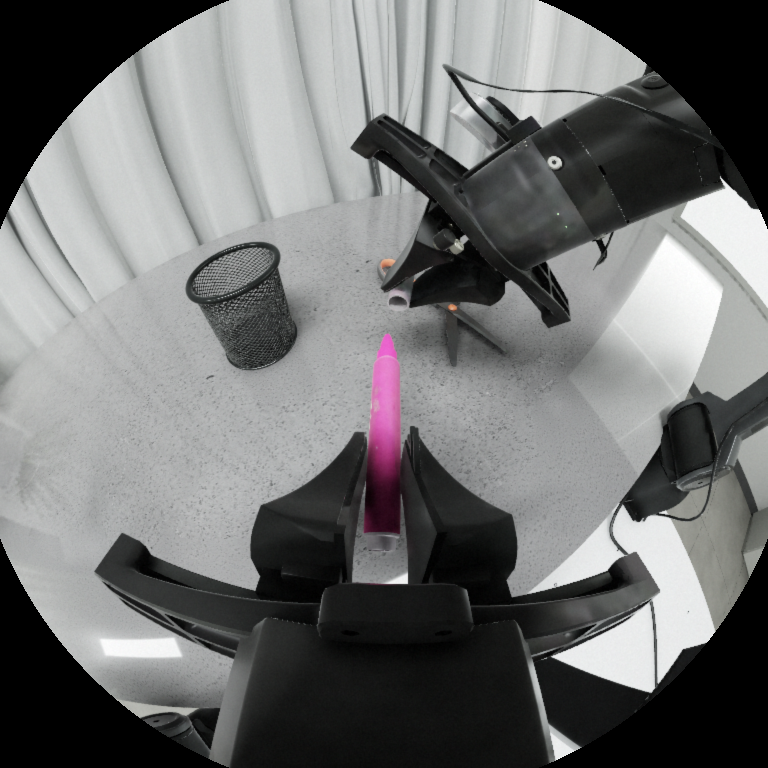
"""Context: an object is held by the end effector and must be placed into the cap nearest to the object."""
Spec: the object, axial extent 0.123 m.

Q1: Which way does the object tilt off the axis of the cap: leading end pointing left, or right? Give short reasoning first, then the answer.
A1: Leading end at (387, 334)
50 mm back along its center line: (385, 401)
If it were straight, that would be at (371, 405)
The difference has a component of 12.9 px right
At about 1.93 px/mm, that's 12.9 / 1.93 = 6.7 mm
Its rear end leans asin(6.7 / 50) = 8° that way, so its leading end points left
Final answer: Left
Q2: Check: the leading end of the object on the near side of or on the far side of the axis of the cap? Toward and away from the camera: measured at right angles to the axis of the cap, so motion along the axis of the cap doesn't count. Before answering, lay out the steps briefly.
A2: Leading end at (387, 334), cap at (397, 303)
Gap along the axis ≈ 24.8 mm
Pushed straight in, it lands at (393, 307)
Its miss has a component of 4.8 px to the far side
Scale that way ≈ 1.06 px/mm
Offset = 4.8 / 1.06 = 4.5 mm
Final answer: Far side
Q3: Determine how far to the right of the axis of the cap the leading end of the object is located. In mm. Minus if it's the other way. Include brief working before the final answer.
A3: Leading end at (387, 334), cap at (397, 303)
Gap along the axis ≈ 24.8 mm
Pushed straight in, it lands at (393, 307)
Its miss has a component of 3.2 px left
Scale that way ≈ 1.49 px/mm
Offset = 3.2 / 1.49 = 2.1 mm
Final answer: -2.1
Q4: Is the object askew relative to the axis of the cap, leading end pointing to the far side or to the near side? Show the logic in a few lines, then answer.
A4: Leading end at (387, 334)
50 mm back along its center line: (385, 401)
If it were straight, that would be at (371, 405)
The difference has a component of 5.6 px to the near side
At about 0.85 px/mm, that's 5.6 / 0.85 = 6.6 mm
Its rear end leans asin(6.6 / 50) = 8° that way, so its leading end points to the far side
Final answer: Far side
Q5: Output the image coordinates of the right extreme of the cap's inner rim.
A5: (407, 305)
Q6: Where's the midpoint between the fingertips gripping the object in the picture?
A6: (384, 447)
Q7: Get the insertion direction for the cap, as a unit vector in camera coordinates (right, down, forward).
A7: [0.18, -0.85, 0.50]
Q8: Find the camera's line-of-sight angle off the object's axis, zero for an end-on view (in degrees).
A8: 43 degrees
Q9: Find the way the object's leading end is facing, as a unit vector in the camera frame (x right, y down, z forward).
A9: [0.03, -0.80, 0.61]
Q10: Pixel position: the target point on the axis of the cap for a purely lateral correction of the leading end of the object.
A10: (391, 330)
